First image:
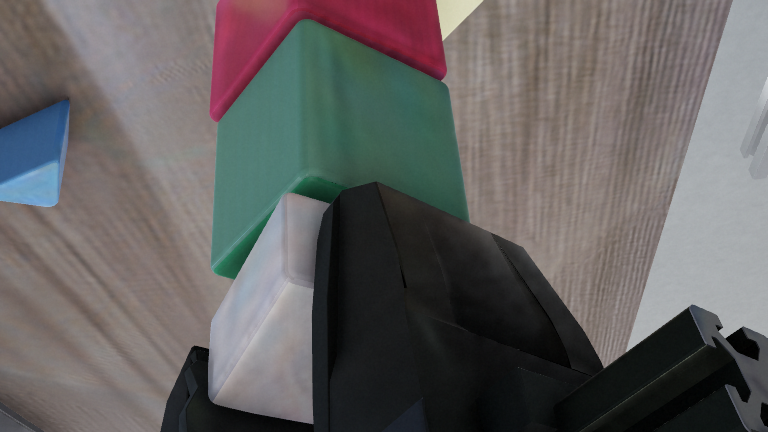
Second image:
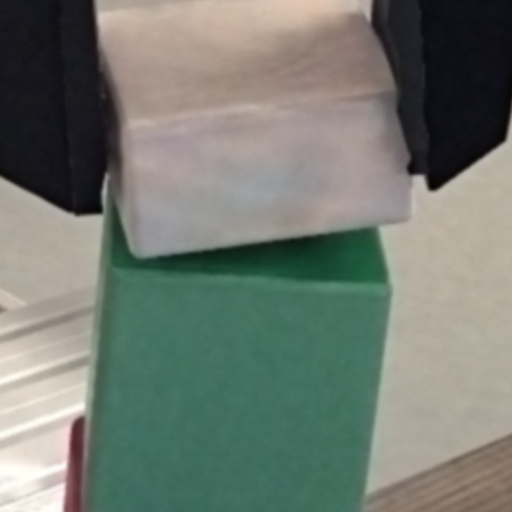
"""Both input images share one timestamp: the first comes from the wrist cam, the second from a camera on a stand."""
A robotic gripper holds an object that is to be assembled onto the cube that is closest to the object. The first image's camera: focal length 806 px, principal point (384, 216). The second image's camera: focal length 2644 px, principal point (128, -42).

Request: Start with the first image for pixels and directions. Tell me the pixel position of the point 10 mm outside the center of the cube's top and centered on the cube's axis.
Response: (344, 314)

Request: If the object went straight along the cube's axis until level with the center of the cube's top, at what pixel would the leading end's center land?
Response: (341, 254)

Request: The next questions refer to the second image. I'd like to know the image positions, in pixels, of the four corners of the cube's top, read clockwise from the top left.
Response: (107, 161), (371, 180), (396, 288), (104, 267)

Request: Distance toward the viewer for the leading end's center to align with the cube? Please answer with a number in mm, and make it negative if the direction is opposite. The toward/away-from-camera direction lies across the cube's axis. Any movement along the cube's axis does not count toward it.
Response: +0.1

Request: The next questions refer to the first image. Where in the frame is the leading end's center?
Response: (343, 283)

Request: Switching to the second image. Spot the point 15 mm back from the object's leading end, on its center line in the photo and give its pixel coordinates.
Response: (239, 49)

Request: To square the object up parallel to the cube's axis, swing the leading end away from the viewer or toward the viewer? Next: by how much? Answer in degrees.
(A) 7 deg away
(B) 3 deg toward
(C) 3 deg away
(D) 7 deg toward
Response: D

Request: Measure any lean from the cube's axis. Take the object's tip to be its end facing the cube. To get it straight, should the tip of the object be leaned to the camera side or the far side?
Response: Lean it 7° to the camera side.

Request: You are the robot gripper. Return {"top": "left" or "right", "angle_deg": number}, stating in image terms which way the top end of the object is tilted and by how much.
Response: {"top": "left", "angle_deg": 8}

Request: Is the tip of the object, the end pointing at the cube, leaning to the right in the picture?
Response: Yes

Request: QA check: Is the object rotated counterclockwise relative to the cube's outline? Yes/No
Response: Yes

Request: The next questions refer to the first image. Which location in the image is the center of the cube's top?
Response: (340, 254)

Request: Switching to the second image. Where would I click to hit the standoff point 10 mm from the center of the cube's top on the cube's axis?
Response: (253, 133)

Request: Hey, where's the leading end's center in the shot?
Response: (248, 178)

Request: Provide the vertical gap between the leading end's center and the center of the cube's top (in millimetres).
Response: 4.9 mm

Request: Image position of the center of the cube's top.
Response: (245, 221)

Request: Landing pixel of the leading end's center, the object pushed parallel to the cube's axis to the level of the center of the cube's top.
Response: (243, 220)

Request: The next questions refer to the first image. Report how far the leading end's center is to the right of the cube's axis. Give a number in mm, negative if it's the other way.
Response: +0.2
